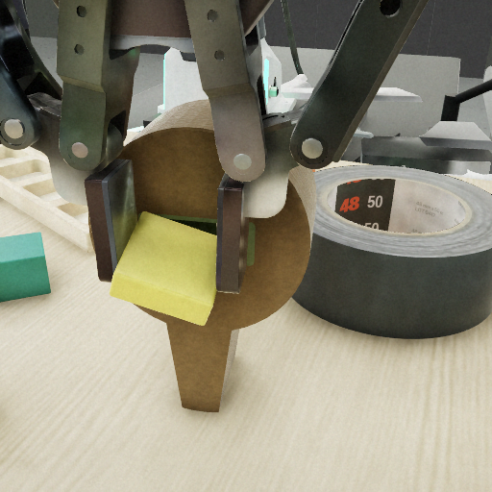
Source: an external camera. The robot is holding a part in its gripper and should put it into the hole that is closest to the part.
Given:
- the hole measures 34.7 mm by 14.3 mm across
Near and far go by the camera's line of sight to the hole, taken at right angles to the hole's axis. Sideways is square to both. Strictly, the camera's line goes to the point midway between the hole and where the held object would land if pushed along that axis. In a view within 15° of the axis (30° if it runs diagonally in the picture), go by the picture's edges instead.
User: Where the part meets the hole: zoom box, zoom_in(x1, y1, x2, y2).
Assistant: zoom_in(110, 160, 290, 340)
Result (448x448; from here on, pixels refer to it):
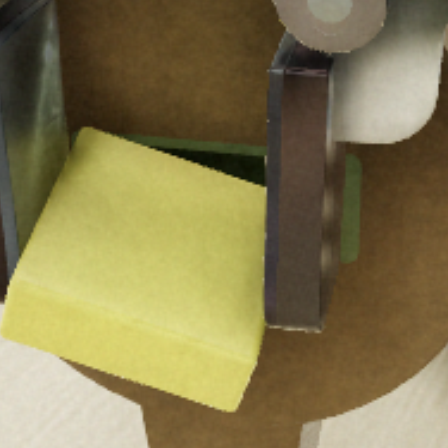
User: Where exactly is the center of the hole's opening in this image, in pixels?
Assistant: (215, 196)
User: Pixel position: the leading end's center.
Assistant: (183, 187)
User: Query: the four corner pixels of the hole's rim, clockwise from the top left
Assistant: (96, 141), (334, 162), (332, 251), (101, 229)
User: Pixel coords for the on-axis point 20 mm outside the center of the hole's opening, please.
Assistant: (179, 264)
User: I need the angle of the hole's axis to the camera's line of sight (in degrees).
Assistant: 30
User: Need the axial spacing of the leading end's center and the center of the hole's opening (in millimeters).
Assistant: 4.9
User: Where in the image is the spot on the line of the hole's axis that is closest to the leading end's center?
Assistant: (206, 212)
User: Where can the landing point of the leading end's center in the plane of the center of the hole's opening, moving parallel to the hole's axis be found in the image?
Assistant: (192, 171)
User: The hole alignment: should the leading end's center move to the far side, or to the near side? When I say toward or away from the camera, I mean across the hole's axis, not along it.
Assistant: Far side
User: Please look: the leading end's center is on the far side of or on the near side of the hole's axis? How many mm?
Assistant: 1.8 mm to the near side
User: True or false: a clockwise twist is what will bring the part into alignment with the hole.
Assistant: False
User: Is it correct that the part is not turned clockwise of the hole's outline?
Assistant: No
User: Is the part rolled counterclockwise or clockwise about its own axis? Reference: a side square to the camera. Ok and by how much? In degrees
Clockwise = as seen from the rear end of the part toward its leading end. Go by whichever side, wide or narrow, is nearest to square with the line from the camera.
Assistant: 1° counterclockwise
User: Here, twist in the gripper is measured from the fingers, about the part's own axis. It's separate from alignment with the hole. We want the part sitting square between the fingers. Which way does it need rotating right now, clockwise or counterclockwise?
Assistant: It needs rotating counterclockwise, by 18°.
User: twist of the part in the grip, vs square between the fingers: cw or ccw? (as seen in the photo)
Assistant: cw
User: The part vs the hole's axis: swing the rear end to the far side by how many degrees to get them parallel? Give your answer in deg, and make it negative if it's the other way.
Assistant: -11
